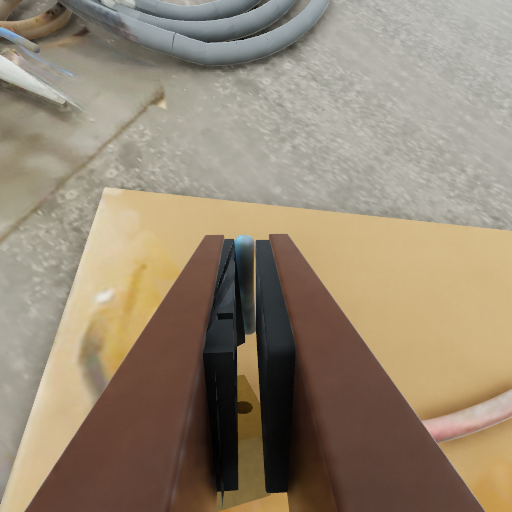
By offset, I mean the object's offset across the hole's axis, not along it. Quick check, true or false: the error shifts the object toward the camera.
True

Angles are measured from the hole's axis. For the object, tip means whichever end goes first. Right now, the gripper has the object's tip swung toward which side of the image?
Right

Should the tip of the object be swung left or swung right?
It should be swung left.

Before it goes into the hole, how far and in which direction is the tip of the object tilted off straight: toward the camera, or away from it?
22° away from the camera
